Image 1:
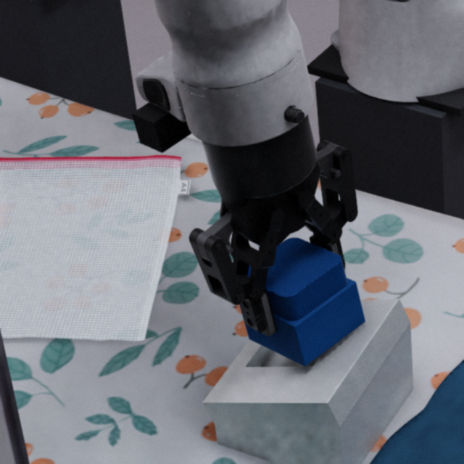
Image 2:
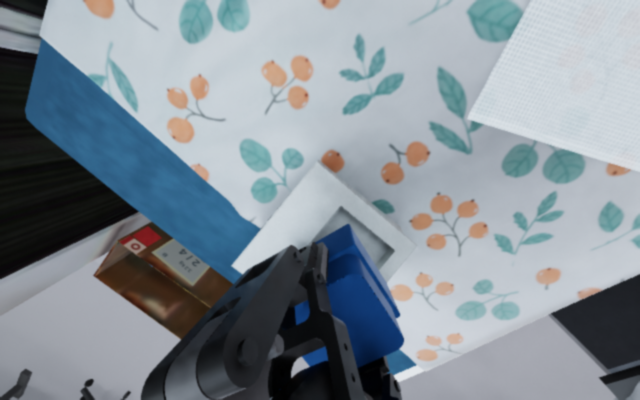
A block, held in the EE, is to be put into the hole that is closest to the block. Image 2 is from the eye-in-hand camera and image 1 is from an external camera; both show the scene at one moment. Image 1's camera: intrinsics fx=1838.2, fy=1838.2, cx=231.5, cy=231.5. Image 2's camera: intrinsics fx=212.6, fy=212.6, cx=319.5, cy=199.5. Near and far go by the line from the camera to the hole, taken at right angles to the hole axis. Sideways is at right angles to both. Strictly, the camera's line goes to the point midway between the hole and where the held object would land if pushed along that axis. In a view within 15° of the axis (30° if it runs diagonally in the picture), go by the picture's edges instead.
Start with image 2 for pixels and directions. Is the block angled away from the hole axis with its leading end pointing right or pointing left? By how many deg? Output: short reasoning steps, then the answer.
Leading end at (335, 271)
30 mm back along its center line: (336, 296)
If it were straight, that would be at (341, 288)
The difference has a component of 6.8 px left
At about 1.44 px/mm, that's 6.8 / 1.44 = 4.7 mm
Its tail end leans asin(4.7 / 30) = 9° that way, so its leading end points right
Final answer: 9 degrees right

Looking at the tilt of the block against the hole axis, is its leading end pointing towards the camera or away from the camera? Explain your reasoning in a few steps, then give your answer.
If it were straight, the block would be seen about 24° from end-on
It's seen about 33° from end-on
Its tail end leans 33 - 24 = 9° away from the camera, so its leading end points towards the camera
Final answer: Towards

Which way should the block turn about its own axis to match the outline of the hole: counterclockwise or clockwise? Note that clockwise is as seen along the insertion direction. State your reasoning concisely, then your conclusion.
Across its leading end, its midline runs from (303, 288) to (368, 253)
Matched to the hole, that would run from (311, 295) to (360, 245)
So it's rolled about 18° clockwise
Final answer: Counterclockwise

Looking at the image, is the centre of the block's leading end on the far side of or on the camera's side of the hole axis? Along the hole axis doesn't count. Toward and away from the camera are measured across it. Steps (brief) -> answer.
Image 2: leading end at (335, 271), hole at (345, 256)
Image 1: leading end at (307, 330), hole at (298, 338)
Let g be the gap along the axis, d the offset away from image 2's camera, and s the offset to the right in image 2
s ≈ -13.0 mm
In image 2 it looks 6.3 mm out along the axis: 0.37 g + 0.93 d + 0.08 s = 6.3
In image 1 it looks 2.5 mm out along the axis: 0.87 g + 0.15 d + 0.47 s = 2.5
Solving: g = 9.2 mm, d = 4.2 mm
Final answer: Far side

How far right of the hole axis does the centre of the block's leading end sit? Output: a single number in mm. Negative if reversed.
-13.0

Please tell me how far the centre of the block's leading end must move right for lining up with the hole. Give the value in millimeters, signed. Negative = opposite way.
13.0
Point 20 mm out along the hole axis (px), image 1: (287, 318)
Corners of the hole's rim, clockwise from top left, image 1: (284, 313), (352, 310), (313, 366), (244, 367)
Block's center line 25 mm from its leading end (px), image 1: (300, 303)
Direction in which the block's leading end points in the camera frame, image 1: [0.23, 0.82, 0.52]
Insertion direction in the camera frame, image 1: [0.42, 0.80, 0.43]
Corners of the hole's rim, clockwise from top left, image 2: (340, 205), (395, 250), (349, 305), (293, 262)
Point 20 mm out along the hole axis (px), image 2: (349, 265)
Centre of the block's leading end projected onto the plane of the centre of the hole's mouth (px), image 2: (333, 267)
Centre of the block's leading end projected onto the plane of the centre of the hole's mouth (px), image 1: (312, 340)

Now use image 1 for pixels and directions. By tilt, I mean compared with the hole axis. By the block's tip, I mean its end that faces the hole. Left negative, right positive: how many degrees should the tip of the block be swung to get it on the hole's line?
10°

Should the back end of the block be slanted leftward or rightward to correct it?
It should be slanted leftward.
